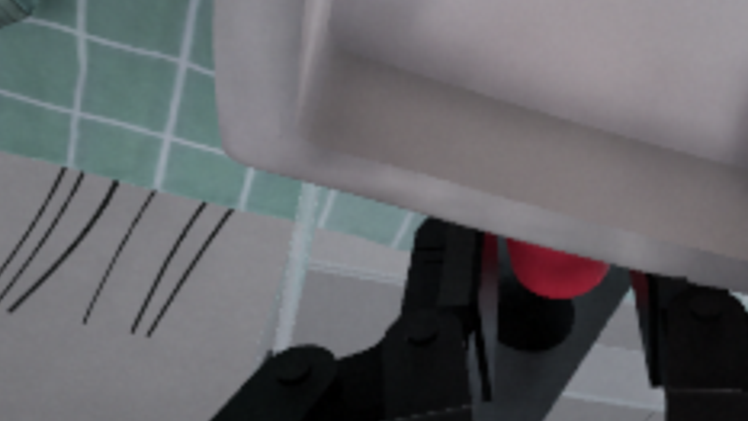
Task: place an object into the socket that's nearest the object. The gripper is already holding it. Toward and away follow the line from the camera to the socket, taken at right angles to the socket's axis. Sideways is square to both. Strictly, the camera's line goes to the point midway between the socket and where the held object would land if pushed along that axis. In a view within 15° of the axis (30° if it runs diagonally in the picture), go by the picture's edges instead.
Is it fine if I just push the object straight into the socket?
No. Swing the object's tail end 18° right and 10° to the far side, pivoting on its leading end. Move the object 3 mm left and 1 mm to the far side. Then slide it straight in.
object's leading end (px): [561, 261]
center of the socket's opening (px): [524, 304]
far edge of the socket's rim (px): [543, 268]
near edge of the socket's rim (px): [502, 344]
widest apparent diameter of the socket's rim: 107 px
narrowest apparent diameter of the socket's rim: 85 px
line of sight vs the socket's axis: 38°
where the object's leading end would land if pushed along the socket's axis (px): [533, 312]
